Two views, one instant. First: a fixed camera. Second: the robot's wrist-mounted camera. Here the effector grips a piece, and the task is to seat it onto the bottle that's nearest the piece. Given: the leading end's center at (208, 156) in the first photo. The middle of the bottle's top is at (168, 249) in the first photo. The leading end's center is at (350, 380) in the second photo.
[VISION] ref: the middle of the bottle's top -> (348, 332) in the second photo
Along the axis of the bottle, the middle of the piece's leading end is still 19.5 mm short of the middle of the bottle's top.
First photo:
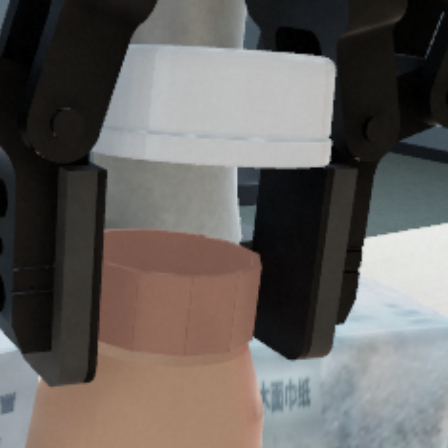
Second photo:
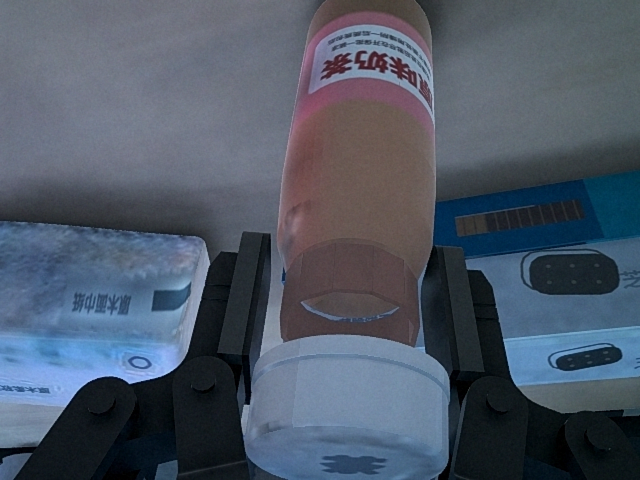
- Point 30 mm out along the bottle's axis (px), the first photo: (183, 85)
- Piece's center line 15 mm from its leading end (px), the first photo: (214, 66)
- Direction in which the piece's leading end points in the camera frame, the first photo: [-0.06, 0.98, 0.19]
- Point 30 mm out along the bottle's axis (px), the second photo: (345, 451)
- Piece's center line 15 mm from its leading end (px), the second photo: (346, 452)
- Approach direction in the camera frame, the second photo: [0.06, -0.73, 0.68]
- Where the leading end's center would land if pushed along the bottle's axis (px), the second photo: (352, 305)
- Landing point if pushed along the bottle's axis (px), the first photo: (198, 266)

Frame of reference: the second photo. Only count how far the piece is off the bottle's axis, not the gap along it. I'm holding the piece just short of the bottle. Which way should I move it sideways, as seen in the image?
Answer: Left.

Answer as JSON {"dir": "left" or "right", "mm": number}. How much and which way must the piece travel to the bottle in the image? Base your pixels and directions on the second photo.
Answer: {"dir": "left", "mm": 1}

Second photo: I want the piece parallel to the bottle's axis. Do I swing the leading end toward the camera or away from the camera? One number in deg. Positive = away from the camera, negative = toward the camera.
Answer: 5.3

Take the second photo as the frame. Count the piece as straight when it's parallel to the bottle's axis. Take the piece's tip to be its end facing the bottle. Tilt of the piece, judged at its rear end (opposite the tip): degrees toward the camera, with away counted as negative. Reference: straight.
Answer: -5.3°

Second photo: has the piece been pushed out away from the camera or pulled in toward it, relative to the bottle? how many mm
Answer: pulled in toward the camera, 11 mm

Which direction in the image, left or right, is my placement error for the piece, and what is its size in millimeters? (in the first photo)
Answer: Right, 6 mm

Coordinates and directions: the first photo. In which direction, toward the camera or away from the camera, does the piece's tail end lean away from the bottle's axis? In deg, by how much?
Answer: Away, 5.1 degrees
